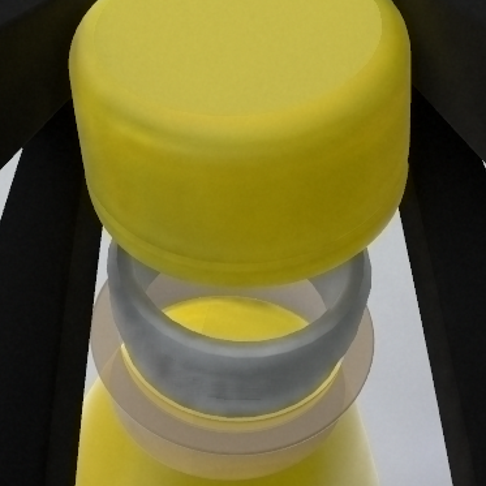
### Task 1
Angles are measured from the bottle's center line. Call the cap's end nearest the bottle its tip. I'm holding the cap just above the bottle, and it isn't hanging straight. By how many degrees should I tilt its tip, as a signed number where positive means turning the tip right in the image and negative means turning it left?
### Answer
-7°
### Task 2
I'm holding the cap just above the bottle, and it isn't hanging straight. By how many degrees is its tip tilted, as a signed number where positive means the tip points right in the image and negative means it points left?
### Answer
7°
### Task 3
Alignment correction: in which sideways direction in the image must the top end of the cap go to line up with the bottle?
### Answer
Right
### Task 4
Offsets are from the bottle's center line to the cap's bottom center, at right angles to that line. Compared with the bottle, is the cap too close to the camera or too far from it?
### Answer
Too far
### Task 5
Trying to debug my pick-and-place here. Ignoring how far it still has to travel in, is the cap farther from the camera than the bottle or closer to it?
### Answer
Farther
